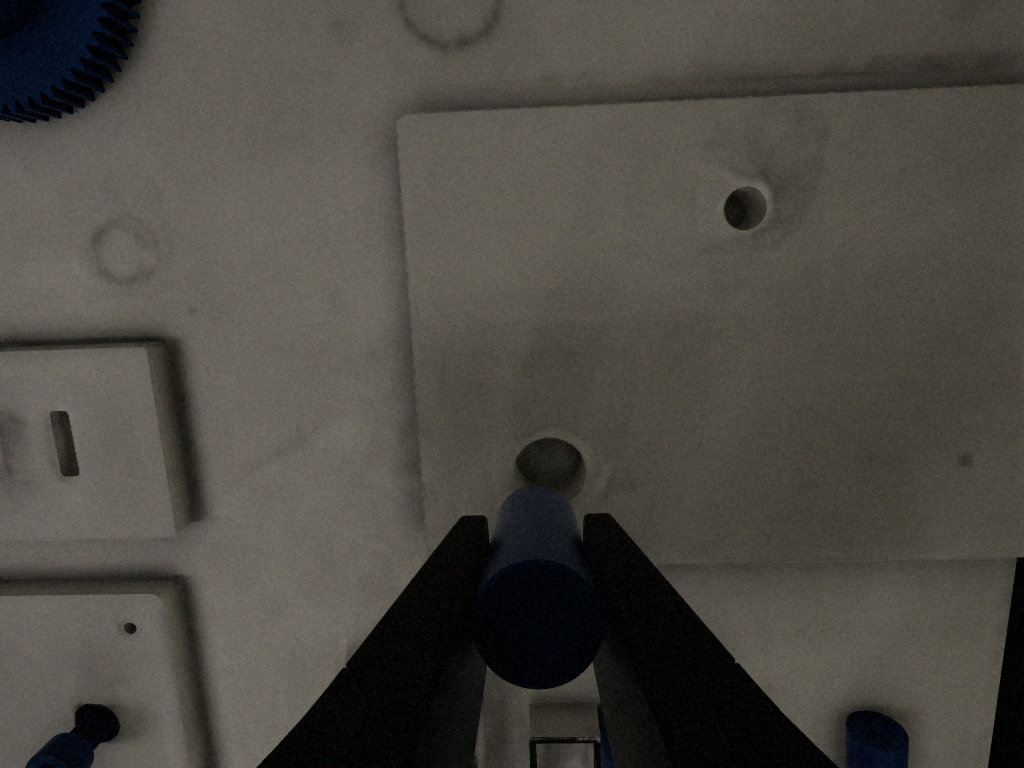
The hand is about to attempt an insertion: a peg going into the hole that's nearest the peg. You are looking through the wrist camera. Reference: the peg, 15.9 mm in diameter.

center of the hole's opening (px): [549, 472]
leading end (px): [536, 524]
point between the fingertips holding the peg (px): [527, 540]
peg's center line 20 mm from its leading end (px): [536, 554]
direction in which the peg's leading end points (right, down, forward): [0.04, -0.02, 1.00]
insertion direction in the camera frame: [0.04, -0.21, 0.98]
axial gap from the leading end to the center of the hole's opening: 25 mm
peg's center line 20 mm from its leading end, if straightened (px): [536, 575]
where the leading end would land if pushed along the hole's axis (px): [536, 479]
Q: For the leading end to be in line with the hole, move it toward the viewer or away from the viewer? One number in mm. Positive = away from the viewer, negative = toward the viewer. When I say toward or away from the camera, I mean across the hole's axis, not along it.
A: -2
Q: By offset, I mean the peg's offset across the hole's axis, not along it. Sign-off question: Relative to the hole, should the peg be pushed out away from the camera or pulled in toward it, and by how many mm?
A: In toward the camera, 2 mm
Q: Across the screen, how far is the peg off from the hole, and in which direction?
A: 3 mm to the left
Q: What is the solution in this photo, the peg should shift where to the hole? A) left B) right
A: B
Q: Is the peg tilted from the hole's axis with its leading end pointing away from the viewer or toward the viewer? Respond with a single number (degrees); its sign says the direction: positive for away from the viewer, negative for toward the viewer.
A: 11
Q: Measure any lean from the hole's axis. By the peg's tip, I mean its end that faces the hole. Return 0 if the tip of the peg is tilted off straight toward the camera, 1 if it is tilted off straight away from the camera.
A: 1
